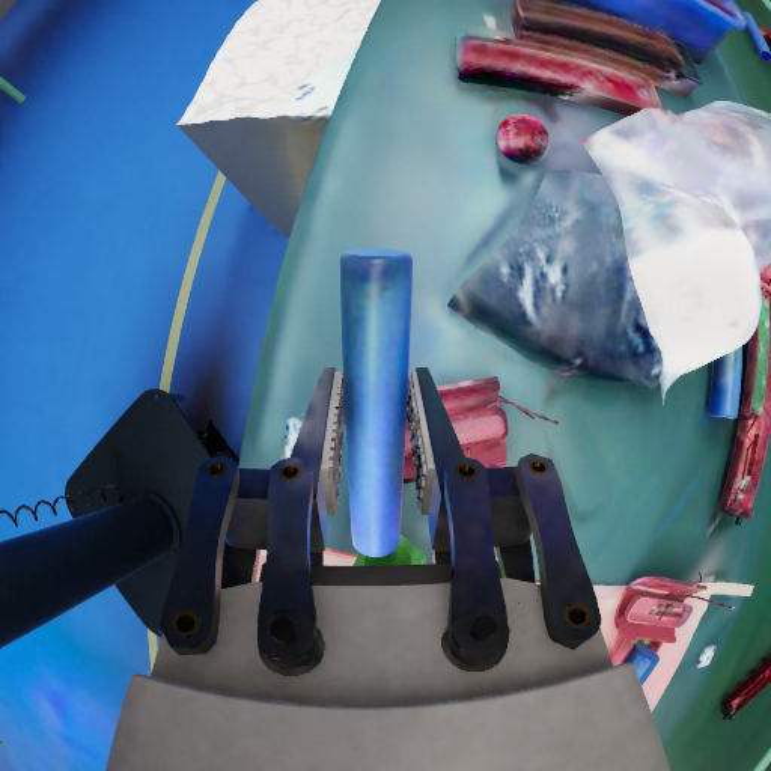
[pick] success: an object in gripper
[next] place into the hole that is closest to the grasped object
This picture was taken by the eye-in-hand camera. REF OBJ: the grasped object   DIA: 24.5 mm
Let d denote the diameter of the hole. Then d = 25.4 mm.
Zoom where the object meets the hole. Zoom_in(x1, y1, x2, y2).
zoom_in(230, 380, 470, 620)
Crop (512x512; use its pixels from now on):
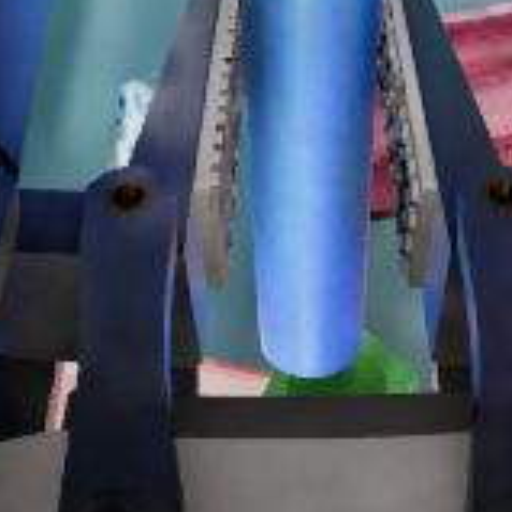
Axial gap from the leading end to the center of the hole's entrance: 11.9 mm
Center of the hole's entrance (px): (336, 388)
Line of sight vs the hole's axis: 37°

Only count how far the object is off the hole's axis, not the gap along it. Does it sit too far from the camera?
Yes.

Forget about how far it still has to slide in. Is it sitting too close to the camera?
No

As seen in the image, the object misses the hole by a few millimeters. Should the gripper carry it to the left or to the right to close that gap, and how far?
To the right, 3.1 mm

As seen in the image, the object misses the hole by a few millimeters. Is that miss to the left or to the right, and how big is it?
To the left, 3.1 mm
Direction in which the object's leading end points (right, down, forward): [-0.01, 0.88, 0.47]
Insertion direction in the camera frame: [0.15, 0.87, 0.46]
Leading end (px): (311, 343)
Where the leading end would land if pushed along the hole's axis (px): (319, 371)
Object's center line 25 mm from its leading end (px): (311, 274)
